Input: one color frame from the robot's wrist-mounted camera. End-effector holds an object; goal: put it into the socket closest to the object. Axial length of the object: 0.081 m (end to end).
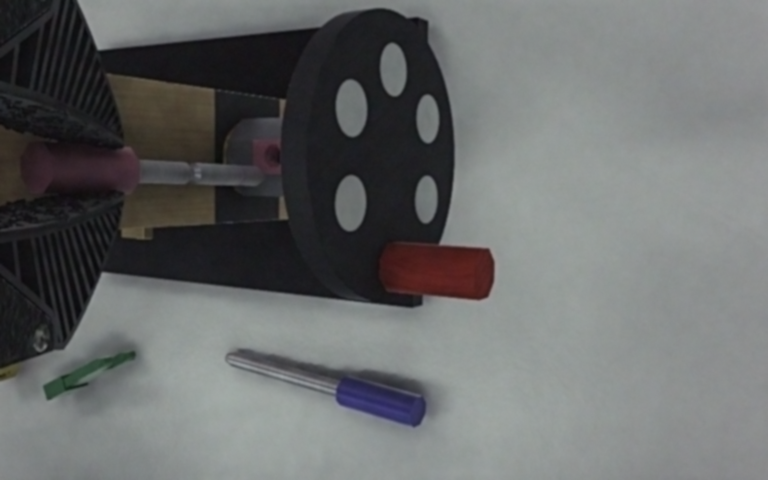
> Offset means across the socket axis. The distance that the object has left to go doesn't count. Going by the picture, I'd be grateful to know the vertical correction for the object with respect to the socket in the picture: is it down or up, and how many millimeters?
Up, 6 mm
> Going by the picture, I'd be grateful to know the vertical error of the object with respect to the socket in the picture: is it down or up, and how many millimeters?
Down, 6 mm
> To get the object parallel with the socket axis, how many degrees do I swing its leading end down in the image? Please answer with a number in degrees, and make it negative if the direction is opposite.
-1.0
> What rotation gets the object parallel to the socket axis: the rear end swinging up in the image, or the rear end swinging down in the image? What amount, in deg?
1.0° down
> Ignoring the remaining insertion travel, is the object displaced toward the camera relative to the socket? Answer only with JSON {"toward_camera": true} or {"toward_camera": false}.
{"toward_camera": false}
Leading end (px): (262, 176)
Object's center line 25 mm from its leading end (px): (206, 174)
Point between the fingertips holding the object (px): (97, 169)
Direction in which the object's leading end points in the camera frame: [0.51, -0.04, 0.86]
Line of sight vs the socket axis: 39.3°
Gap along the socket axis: 3 mm
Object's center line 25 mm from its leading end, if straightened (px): (206, 175)
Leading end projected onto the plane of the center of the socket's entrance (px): (268, 176)
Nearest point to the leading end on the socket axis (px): (266, 156)
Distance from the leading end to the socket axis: 7 mm
